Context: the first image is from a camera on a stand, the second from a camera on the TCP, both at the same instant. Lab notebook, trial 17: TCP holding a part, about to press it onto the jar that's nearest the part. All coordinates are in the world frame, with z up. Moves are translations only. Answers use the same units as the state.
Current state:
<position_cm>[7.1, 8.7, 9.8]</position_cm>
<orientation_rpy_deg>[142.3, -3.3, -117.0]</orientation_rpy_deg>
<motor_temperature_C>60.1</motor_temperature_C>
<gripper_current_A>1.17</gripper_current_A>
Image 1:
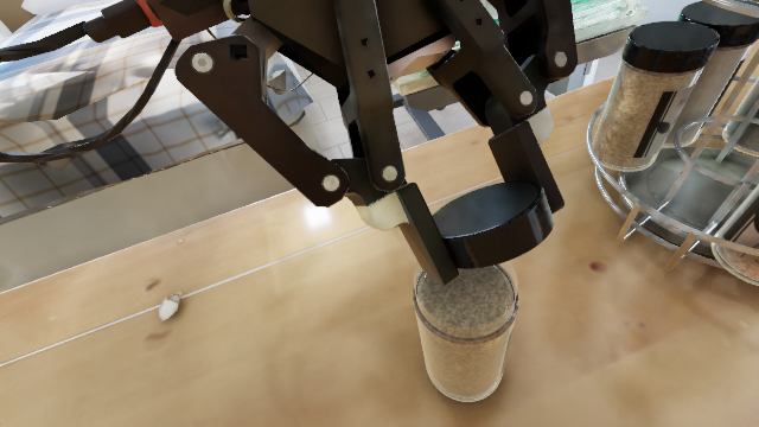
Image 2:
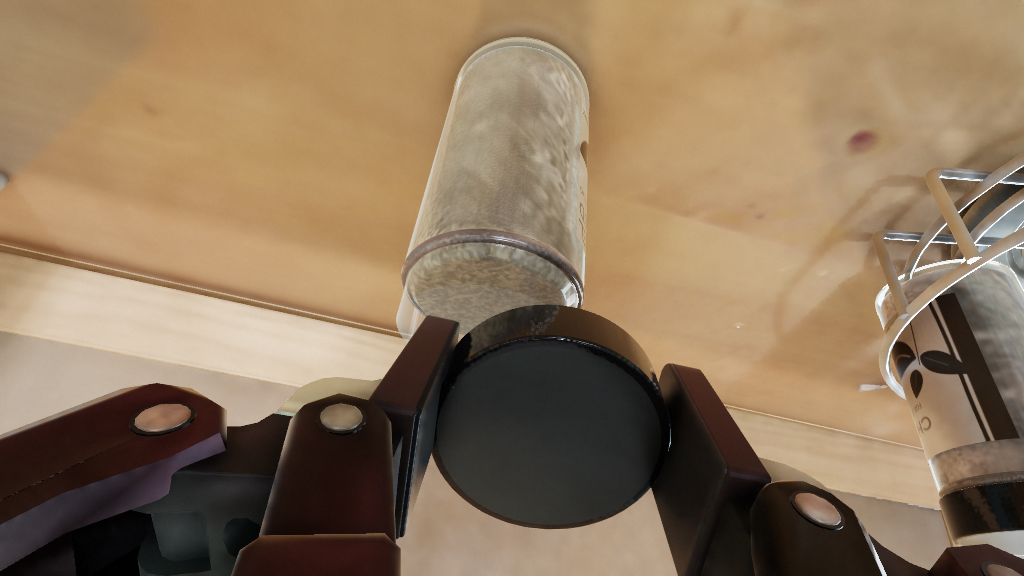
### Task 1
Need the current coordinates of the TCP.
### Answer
[7.1, 8.7, 9.8]
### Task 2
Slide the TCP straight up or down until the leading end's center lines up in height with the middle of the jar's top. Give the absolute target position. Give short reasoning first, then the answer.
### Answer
Now at [7.1, 8.7, 9.8]
Move by [0.0, 0.0, -1.4]
x: 7.1 + 0.0 = 7.1
y: 8.7 + 0.0 = 8.7
z: 9.8 - 1.4 = 8.4
Final answer: [7.1, 8.7, 8.4]
